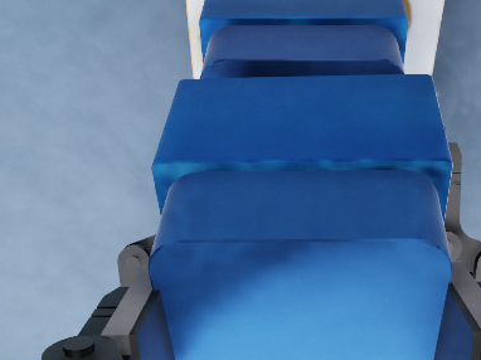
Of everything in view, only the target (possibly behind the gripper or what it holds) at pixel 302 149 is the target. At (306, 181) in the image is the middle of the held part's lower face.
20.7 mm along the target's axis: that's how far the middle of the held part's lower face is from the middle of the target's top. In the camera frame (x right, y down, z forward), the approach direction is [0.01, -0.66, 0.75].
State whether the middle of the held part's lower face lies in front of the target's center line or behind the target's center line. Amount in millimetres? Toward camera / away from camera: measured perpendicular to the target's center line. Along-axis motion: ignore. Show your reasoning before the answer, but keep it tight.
Leading end at (306, 181), target at (302, 149)
Gap along the axis ≈ 20.7 mm
Pushed straight on, it lands at (306, 141)
Its miss has a component of 8.5 px toward the viewer
Scale that way ≈ 2.81 px/mm
Offset = 8.5 / 2.81 = 3.0 mm
Final answer: 3.0 mm in front

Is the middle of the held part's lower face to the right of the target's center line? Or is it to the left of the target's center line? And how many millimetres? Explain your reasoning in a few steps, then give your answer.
Leading end at (306, 181), target at (302, 149)
Gap along the axis ≈ 20.7 mm
Pushed straight on, it lands at (306, 141)
Its miss has a component of 4.4 px to the right
Scale that way ≈ 3.3 px/mm
Offset = 4.4 / 3.3 = 1.3 mm
Final answer: 1.3 mm right

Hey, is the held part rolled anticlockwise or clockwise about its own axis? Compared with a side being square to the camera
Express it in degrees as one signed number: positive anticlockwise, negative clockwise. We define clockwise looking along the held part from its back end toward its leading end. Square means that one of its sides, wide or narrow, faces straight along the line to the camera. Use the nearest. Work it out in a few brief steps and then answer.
Across its leading end, its midline runs from (193, 182) to (422, 180)
Square to the camera, that would run from (192, 178) to (421, 184)
So it's rolled about 3° anticlockwise
Final answer: +3

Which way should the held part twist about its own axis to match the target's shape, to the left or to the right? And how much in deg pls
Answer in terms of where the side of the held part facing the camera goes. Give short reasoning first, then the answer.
Across its leading end, its midline runs from (193, 182) to (422, 180)
Matched to the target, that would run from (193, 179) to (421, 182)
So it's rolled about 1° to the left
Final answer: 1° right

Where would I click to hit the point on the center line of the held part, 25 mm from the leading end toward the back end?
(305, 239)

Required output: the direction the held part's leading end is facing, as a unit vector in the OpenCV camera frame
[0.03, -0.67, 0.74]

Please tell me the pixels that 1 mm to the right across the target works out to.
3.3
